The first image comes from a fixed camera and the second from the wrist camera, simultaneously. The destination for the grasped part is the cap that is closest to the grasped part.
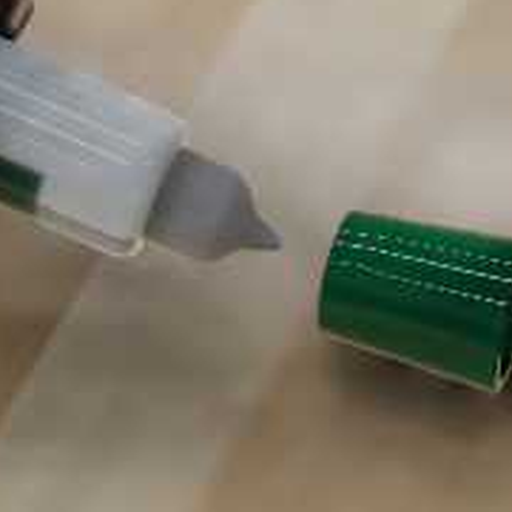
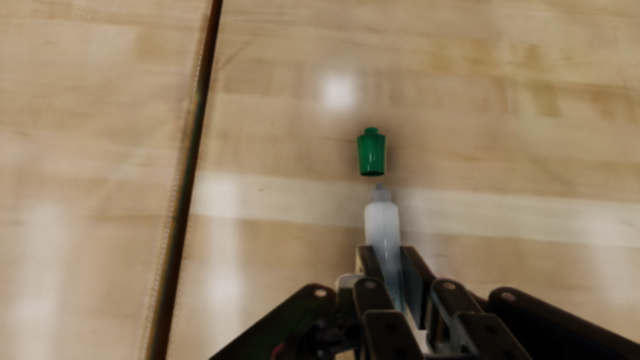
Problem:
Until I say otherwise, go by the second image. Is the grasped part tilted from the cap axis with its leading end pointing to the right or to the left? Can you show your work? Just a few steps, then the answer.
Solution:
Leading end at [378, 181]
50 mm back along its center line: [385, 272]
If it were straight, that would be at [381, 274]
The difference has a component of 3.4 px to the right
At about 1.99 px/mm, that's 3.4 / 1.99 = 1.7 mm
Its back end leans asin(1.7 / 50) = 2° that way, so its leading end points to the left
=> left
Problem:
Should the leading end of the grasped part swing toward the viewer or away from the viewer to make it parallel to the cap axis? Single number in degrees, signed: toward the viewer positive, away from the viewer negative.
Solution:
14
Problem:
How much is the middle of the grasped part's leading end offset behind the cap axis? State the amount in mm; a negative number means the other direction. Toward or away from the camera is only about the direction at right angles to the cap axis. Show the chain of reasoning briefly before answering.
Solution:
The second image: leading end at [378, 181], cap at [372, 173]
The first image: leading end at [281, 246], cap at [337, 270]
Let g be the gap along the axis, d the offset away from the second image's camera, and s the offset to the right in the second image
s ≈ 3.7 mm
In the second image it looks 4.6 mm out along the axis: 0.97 g + 0.22 d = 4.6
In the first image it looks -1.1 mm across the axis (down is positive): 0.74 d + 0.67 s = -1.1
Solving: g = 5.8 mm, d = -4.8 mm
=> -4.8
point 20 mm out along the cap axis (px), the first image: [177, 228]
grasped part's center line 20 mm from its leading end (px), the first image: [122, 175]
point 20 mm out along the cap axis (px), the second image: [372, 208]
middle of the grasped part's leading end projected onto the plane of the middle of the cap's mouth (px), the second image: [378, 171]
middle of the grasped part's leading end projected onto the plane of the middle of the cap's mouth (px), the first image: [329, 258]
